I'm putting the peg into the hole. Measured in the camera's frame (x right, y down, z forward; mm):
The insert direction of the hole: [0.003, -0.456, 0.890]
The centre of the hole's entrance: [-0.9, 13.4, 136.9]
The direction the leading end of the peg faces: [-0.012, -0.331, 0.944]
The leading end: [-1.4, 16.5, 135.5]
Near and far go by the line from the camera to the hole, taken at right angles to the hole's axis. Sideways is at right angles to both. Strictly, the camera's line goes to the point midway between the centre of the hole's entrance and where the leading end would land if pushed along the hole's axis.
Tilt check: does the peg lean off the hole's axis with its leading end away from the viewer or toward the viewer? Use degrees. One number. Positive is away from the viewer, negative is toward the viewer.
8

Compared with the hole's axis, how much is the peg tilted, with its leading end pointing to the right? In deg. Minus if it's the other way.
-1

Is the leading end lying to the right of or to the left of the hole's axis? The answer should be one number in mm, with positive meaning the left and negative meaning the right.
0.5

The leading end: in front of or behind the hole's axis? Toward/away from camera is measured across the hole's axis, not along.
Behind
